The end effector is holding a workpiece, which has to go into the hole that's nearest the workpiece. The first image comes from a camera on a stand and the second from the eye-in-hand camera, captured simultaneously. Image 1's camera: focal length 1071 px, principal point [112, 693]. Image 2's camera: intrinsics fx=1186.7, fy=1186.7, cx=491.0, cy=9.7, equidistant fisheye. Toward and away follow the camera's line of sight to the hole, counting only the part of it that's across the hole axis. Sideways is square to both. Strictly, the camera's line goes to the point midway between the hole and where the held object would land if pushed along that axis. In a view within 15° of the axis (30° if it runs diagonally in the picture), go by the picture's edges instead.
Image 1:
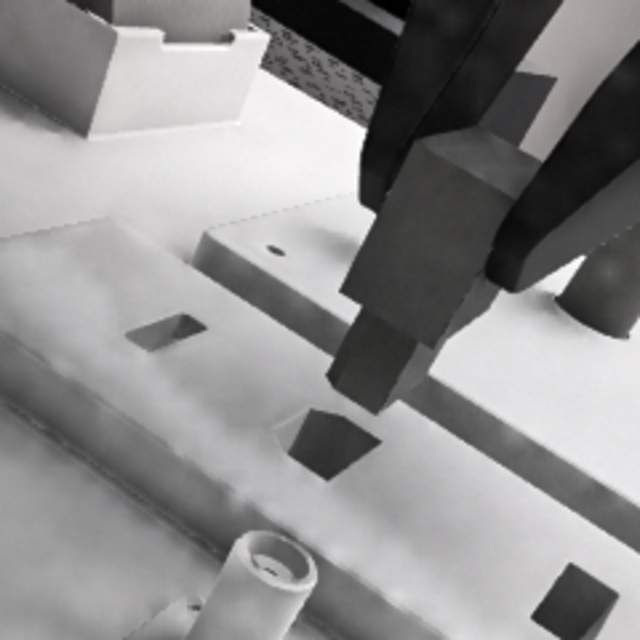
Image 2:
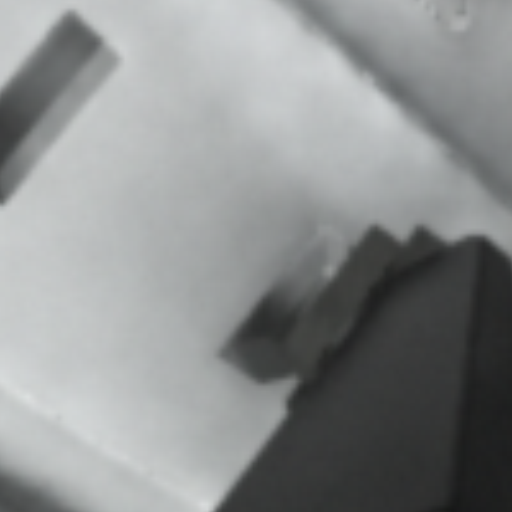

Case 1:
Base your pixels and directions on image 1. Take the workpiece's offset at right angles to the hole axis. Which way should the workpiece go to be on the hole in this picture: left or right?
left
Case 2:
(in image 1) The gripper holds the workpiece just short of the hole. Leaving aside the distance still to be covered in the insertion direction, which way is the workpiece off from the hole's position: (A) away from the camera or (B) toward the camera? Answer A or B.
B
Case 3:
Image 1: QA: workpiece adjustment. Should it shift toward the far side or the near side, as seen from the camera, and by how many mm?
Far side, 4.9 mm
